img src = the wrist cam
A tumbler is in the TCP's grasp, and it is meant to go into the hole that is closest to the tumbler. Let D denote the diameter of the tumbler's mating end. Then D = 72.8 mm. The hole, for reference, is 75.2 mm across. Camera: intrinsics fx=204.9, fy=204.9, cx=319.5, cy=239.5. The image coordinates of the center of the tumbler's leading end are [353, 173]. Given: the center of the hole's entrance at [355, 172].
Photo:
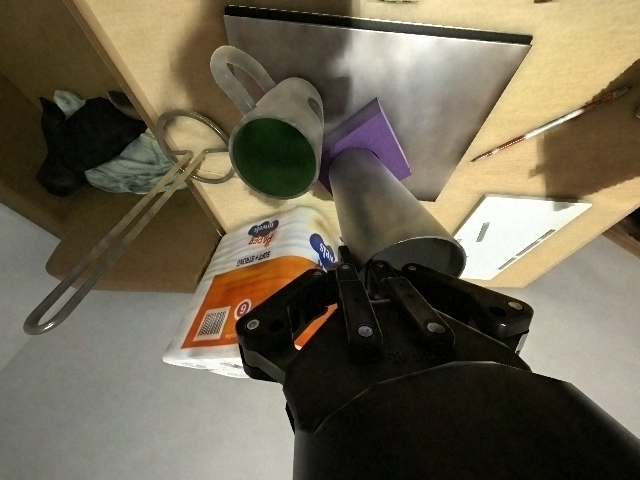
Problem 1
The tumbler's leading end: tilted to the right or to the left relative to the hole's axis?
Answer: Left
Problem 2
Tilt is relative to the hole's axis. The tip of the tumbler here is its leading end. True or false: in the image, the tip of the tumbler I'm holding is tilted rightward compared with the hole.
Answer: False
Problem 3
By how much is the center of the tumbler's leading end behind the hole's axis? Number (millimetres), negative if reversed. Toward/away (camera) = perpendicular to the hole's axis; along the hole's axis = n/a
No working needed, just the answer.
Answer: -5
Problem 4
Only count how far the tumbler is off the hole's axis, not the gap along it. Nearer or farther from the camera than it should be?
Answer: nearer
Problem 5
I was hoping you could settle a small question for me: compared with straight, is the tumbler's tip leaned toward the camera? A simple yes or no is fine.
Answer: No
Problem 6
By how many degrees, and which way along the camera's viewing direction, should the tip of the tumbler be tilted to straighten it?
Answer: 8° toward the camera
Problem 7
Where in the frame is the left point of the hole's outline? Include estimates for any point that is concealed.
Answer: [329, 175]
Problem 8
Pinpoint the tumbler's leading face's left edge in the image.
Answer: [329, 178]
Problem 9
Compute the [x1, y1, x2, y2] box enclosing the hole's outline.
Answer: [329, 147, 381, 192]
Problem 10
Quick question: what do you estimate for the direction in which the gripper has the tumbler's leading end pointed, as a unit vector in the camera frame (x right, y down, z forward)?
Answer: [-0.08, -0.64, 0.76]
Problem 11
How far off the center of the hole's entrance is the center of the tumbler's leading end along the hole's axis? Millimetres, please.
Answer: Hard to tell from this far: probably 0 to 22 mm. A closer look would help.
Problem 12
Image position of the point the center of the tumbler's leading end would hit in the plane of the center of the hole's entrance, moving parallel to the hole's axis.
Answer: [353, 169]
